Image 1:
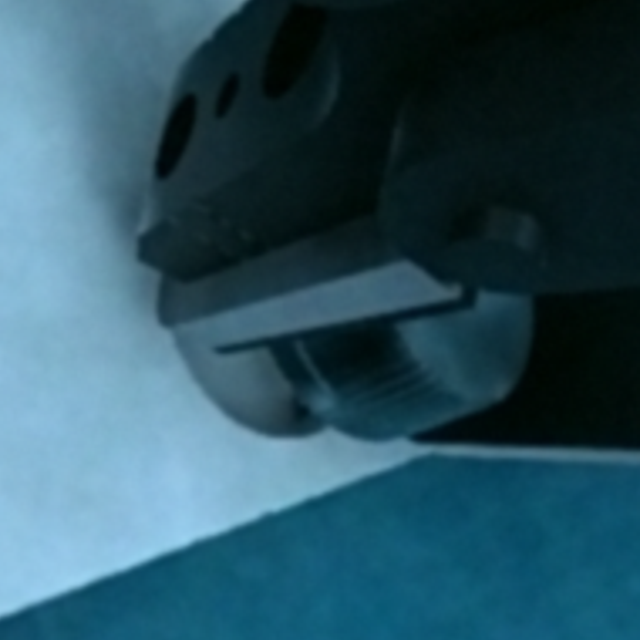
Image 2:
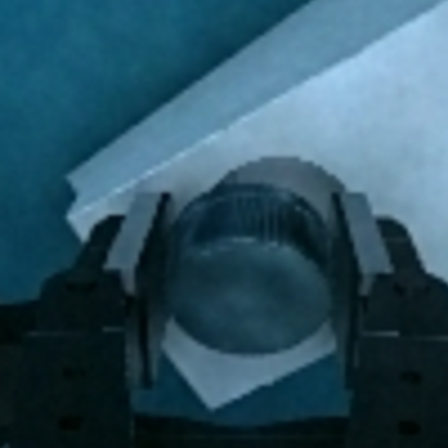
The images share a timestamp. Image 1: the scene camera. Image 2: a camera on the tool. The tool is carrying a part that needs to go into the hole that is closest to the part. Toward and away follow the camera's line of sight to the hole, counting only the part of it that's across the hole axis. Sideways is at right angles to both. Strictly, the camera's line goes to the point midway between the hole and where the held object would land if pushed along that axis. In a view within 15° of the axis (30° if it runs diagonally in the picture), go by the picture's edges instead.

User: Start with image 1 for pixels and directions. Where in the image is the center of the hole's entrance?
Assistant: (286, 305)
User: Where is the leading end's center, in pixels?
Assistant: (353, 314)
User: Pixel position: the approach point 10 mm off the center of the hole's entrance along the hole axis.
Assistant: (338, 290)
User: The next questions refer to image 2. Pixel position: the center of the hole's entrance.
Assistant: (278, 231)
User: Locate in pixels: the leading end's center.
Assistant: (250, 246)
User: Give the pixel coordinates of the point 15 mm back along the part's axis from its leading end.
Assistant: (248, 300)
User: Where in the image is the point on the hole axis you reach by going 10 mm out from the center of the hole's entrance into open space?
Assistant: (279, 253)
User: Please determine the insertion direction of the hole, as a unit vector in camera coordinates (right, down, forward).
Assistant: [0.00, -0.26, 0.96]
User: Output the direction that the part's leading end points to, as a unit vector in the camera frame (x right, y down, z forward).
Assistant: [0.02, -0.49, 0.87]
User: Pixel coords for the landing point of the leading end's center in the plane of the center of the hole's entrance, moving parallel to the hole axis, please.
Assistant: (250, 233)
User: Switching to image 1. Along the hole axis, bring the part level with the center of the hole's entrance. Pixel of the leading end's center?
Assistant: (321, 322)
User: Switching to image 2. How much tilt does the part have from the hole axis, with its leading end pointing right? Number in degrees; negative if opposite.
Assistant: 2
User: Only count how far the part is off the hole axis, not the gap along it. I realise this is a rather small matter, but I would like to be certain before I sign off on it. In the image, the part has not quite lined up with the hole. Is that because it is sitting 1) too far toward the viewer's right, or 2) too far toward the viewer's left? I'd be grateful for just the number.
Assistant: 2
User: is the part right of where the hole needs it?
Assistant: no
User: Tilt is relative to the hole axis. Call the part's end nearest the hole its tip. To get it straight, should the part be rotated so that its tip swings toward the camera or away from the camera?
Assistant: Away from the camera
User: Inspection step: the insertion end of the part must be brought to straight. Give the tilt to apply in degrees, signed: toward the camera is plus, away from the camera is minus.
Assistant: -14°
